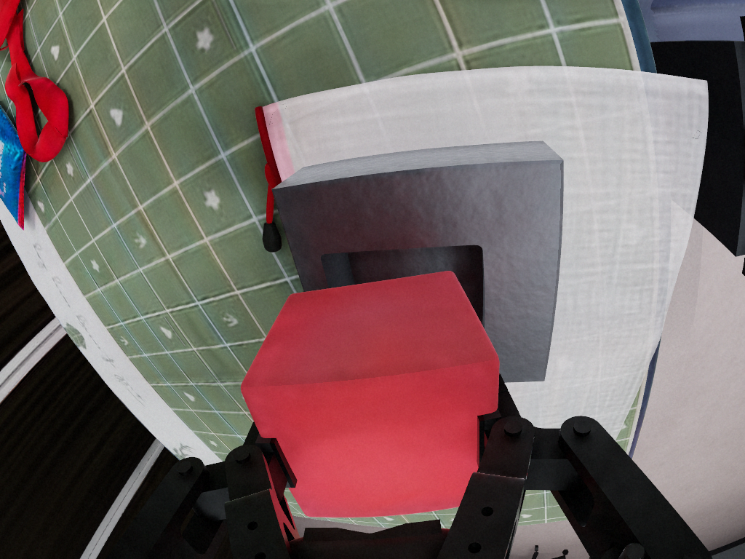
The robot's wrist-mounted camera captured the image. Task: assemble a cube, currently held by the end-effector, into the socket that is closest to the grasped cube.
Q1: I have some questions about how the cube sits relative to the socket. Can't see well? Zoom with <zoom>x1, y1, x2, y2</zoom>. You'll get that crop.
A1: <zoom>80, 90, 520, 530</zoom>
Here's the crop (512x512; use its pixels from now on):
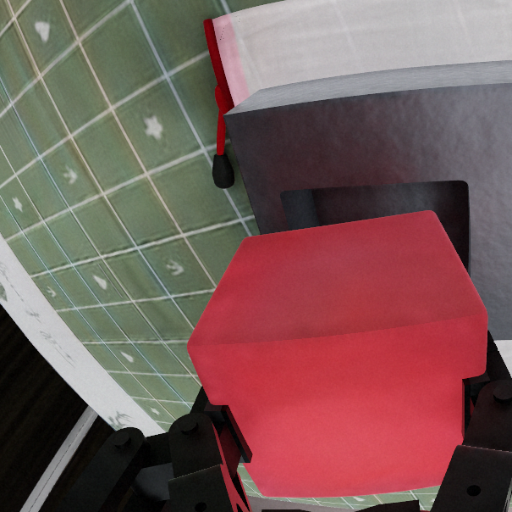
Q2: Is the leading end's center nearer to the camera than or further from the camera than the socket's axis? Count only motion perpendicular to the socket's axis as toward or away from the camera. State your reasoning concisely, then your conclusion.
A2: Leading end at (350, 302), socket at (381, 262)
Gap along the axis ≈ 25.8 mm
Pushed straight in, it lands at (362, 262)
Its miss has a component of 5.4 px further from the camera
Scale that way ≈ 1.75 px/mm
Offset = 5.4 / 1.75 = 3.1 mm
=> further
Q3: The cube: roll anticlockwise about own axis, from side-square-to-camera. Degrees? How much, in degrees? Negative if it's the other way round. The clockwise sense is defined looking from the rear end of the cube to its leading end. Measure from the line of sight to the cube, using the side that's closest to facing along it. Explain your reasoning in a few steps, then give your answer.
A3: Across its leading end, its midline runs from (264, 312) to (440, 289)
Square to the camera, that would run from (262, 301) to (439, 300)
So it's rolled about 8° anticlockwise
=> 8
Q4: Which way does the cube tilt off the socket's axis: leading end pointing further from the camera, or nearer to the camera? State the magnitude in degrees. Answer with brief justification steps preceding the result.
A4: If it were straight, the cube would be seen about 45° from end-on
It's seen about 33° from end-on
Its rear end leans 45 - 33 = 12° nearer to the camera, so its leading end points further from the camera
=> further, 12 deg
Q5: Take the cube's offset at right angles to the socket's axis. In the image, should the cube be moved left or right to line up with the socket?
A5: Right
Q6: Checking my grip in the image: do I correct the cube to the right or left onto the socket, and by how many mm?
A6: Right, 8.0 mm
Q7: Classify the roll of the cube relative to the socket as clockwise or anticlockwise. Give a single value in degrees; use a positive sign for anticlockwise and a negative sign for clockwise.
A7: 0
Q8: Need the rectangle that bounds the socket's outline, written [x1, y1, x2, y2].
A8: [277, 179, 470, 322]
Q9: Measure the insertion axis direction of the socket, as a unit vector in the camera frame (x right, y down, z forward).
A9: [0.22, -0.53, 0.82]
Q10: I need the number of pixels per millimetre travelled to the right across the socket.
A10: 2.3
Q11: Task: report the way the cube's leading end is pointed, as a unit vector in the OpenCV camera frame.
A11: [0.02, -0.38, 0.93]
